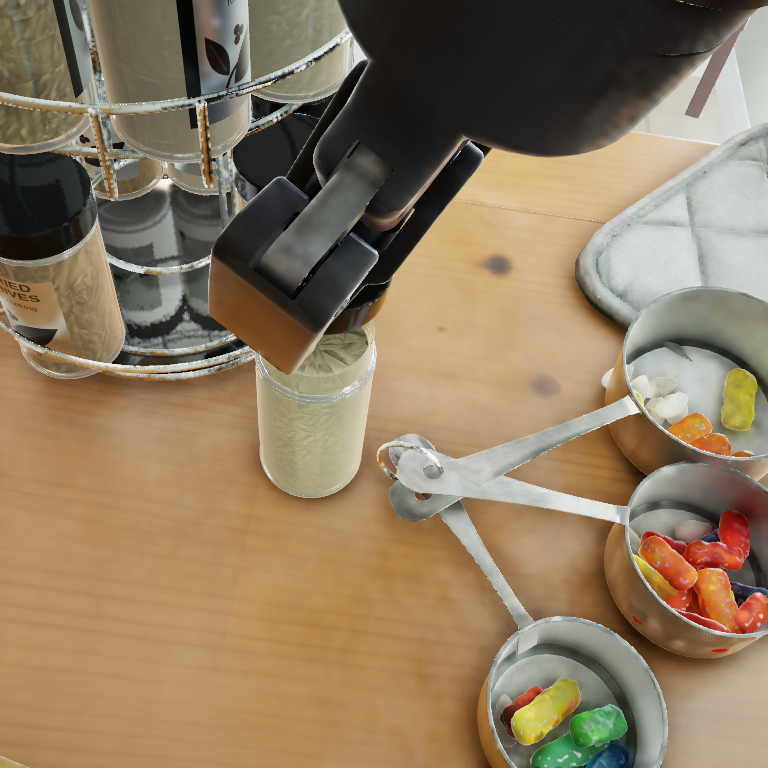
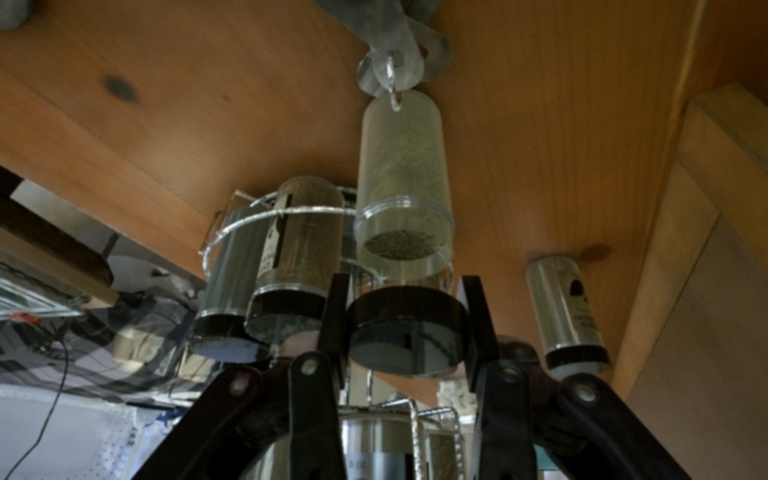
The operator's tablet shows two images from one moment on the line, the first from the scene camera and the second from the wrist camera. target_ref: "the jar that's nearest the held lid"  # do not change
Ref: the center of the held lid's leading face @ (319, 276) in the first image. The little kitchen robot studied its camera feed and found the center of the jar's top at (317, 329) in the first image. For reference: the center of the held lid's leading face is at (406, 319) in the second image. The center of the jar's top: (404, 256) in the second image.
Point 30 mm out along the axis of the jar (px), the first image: (319, 271)
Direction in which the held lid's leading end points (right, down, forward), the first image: [-0.21, 0.51, 0.83]
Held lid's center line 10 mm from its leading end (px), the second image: (406, 344)
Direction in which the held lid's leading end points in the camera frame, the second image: [0.04, -0.74, 0.67]
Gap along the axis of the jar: 27.6 mm
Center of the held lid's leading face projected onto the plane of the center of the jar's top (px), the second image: (404, 257)
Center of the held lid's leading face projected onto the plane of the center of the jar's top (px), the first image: (316, 329)
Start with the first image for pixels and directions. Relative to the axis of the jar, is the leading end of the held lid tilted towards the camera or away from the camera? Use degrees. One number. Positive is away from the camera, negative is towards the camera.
3
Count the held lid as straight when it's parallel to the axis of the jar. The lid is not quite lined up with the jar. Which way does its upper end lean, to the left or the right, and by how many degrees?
To the right, 6°
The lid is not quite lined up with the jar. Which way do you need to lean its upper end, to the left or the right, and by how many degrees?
To the left, 6°
